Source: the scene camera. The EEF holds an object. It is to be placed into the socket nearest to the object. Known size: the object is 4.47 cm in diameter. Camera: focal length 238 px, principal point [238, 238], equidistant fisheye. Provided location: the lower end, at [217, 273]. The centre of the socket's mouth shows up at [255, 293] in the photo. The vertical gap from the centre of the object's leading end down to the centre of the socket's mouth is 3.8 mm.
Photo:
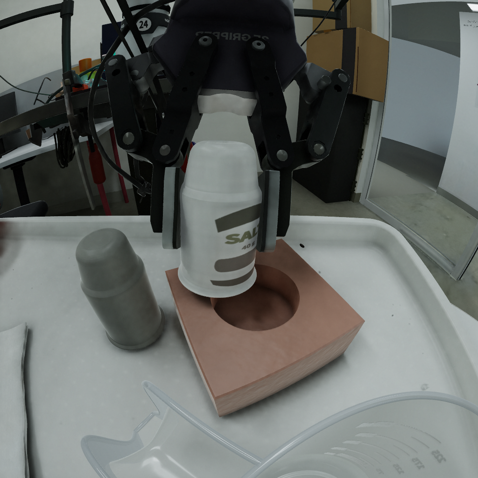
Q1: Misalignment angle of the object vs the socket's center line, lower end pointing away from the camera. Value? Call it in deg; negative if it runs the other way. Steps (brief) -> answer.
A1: Lower end at [217, 273]
50 mm back along its center line: [220, 188]
If it were straight, that would be at [212, 192]
The difference has a component of 5.3 px away from the camera
At about 0.86 px/mm, that's 5.3 / 0.86 = 6.2 mm
Its back end leans asin(6.2 / 50) = 7° that way, so its lower end points towards the camera
Answer: -7
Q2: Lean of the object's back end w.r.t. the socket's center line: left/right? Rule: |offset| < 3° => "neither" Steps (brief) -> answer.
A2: Lower end at [217, 273]
50 mm back along its center line: [220, 188]
If it were straight, that would be at [212, 192]
The difference has a component of 7.3 px right
At about 2.14 px/mm, that's 7.3 / 2.14 = 3.4 mm
Its back end leans asin(3.4 / 50) = 4° that way, so its lower end points left
Answer: Right
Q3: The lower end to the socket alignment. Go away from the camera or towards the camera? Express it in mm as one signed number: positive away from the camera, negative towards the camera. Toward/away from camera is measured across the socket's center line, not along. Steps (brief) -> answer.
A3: Lower end at [217, 273], socket at [255, 293]
Gap along the axis ≈ 3.8 mm
Pushed straight in, it lands at [217, 278]
Its miss has a component of 14.7 px away from the camera
Scale that way ≈ 1.28 px/mm
Offset = 14.7 / 1.28 = 11.5 mm
Answer: -11.5
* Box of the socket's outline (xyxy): [210, 264, 299, 330]
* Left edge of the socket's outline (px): [210, 293]
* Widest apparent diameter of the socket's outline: 89 px
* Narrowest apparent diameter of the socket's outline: 66 px
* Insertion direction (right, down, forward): [-0.01, 0.82, 0.57]
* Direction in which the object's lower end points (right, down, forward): [-0.08, 0.88, 0.46]
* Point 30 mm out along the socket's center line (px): [258, 250]
